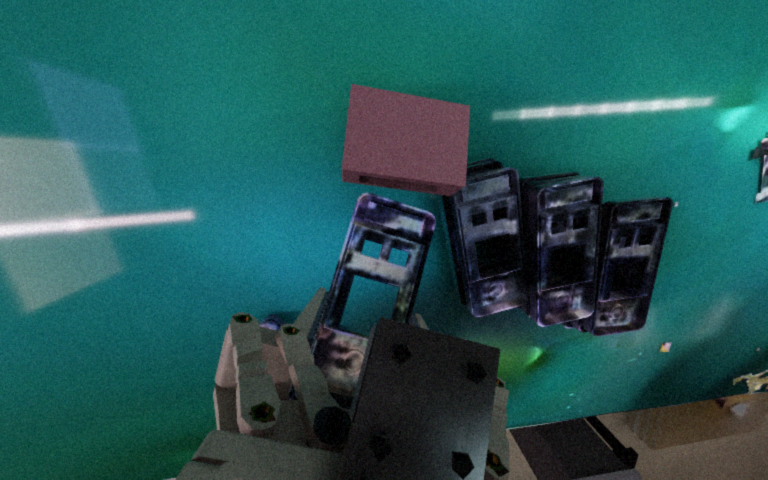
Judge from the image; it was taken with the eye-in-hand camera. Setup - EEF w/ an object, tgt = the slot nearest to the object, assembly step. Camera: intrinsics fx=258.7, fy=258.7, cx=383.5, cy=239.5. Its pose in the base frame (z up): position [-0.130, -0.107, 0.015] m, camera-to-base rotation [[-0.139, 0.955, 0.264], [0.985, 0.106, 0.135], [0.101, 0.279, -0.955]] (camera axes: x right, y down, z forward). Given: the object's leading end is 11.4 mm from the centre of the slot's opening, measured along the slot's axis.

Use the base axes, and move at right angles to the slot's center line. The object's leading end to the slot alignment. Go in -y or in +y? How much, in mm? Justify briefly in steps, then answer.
Move right ≈ 1.0 mm, along [-0.07, 0.98, 0.17]
Move away from the camera ≈ -9.0 mm, along [0.37, 0.18, -0.91]
y: 1.0 × 0.98 + -9.0 × 0.18 = -0.6 mm
=> 0.6 mm -y
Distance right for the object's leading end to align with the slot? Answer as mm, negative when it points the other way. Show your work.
Leading end at [398, 204], slot at [401, 184]
Gap along the axis ≈ 11.4 mm
Pushed straight in, it lands at [399, 188]
Its miss has a component of 1.4 px left
Scale that way ≈ 1.45 px/mm
Offset = 1.4 / 1.45 = 1.0 mm
=> 1.0
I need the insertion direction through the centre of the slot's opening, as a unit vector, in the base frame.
[-0.93, 0.00, -0.38]
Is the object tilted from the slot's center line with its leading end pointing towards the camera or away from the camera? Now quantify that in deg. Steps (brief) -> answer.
If it were straight, the object would be seen about 75° from end-on
It's seen about 75° from end-on
Its back end leans 75 - 75 = 0°
=> 0°
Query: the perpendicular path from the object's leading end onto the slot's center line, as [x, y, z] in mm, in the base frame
[-3.4, -0.7, 8.4]
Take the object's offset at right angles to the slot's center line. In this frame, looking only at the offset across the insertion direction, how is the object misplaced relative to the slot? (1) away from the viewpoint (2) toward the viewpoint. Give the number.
1
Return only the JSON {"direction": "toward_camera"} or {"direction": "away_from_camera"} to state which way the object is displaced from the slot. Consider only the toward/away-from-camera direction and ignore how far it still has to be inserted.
{"direction": "away_from_camera"}
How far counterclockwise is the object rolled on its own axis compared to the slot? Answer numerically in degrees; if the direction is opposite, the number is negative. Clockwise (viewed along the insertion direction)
0
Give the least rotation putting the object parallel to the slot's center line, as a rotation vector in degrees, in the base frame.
[-4, -1, 10]
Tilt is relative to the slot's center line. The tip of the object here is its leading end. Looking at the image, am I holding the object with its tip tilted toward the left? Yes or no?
No
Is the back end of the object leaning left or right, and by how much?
Left, 11°
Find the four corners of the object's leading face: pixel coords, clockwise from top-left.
[364, 191], [433, 213], [428, 216], [363, 195]
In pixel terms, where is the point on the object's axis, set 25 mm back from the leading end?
[388, 238]
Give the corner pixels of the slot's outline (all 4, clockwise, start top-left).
[359, 175], [445, 186], [438, 192], [358, 181]
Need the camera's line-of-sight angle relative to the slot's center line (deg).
71
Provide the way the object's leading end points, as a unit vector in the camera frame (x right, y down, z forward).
[0.27, -0.95, 0.12]
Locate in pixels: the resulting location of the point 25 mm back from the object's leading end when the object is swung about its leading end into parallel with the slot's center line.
[395, 239]
